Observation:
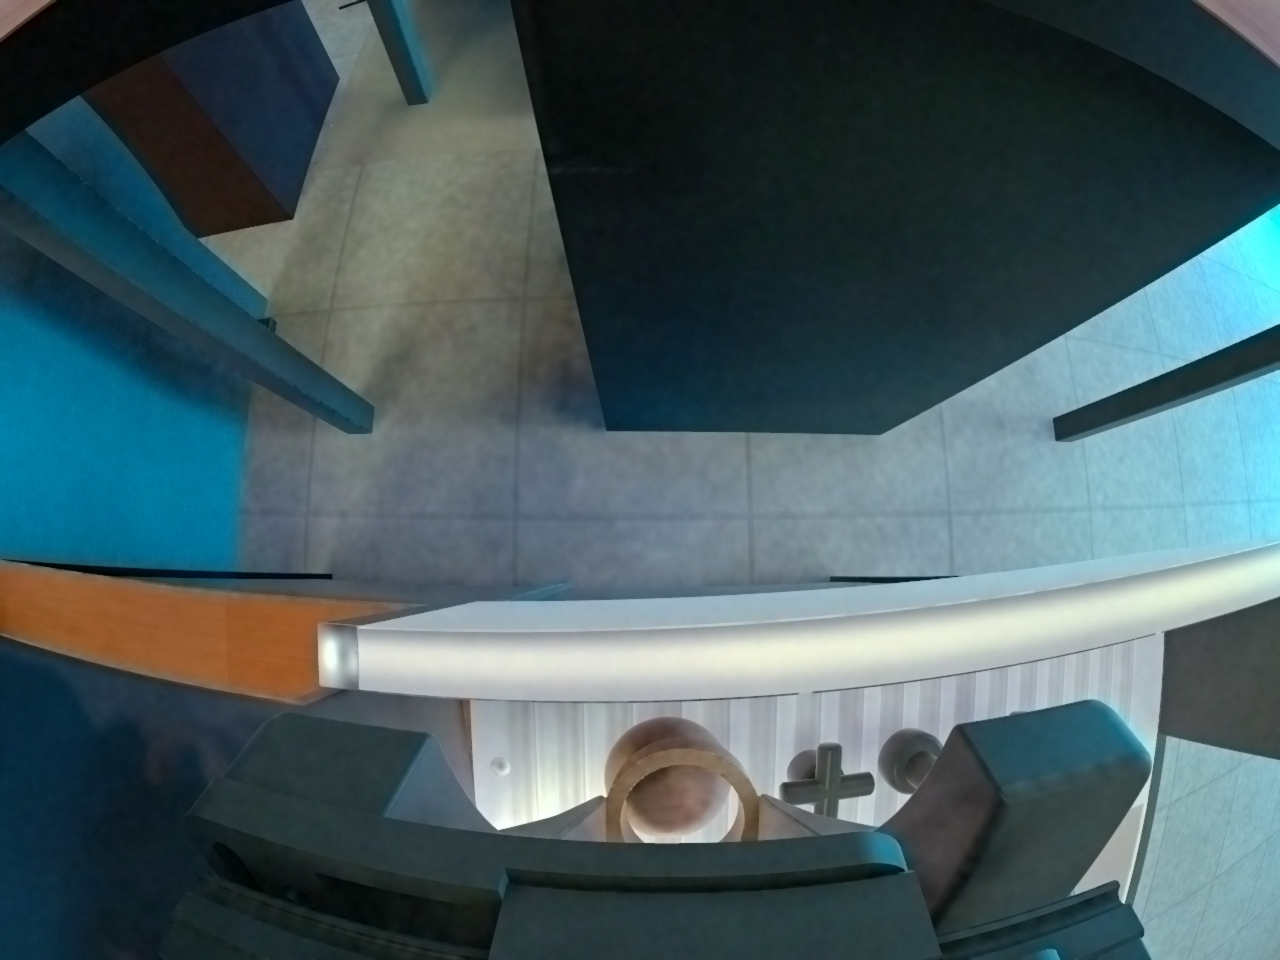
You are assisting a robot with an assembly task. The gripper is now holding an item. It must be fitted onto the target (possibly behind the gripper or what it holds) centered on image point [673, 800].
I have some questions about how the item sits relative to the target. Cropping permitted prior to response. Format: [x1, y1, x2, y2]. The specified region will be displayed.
[510, 650, 760, 900]
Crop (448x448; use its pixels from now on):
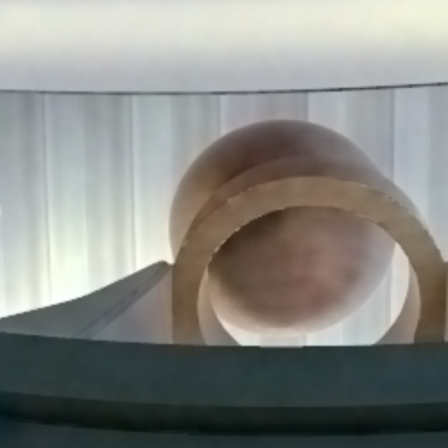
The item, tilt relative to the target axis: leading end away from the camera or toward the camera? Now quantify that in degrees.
away, 6 deg
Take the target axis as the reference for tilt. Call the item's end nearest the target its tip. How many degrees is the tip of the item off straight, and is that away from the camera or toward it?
6°, away from the camera
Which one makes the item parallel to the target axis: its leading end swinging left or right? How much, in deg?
left, 4 deg
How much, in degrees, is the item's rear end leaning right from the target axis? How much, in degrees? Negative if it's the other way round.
-4
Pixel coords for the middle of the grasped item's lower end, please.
(308, 277)
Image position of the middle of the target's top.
(293, 269)
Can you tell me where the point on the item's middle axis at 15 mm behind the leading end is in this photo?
(309, 307)
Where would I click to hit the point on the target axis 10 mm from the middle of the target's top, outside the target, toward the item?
(300, 292)
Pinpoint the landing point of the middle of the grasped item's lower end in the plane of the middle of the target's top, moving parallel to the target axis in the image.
(305, 267)
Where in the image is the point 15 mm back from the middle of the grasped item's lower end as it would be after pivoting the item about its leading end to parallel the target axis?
(319, 315)
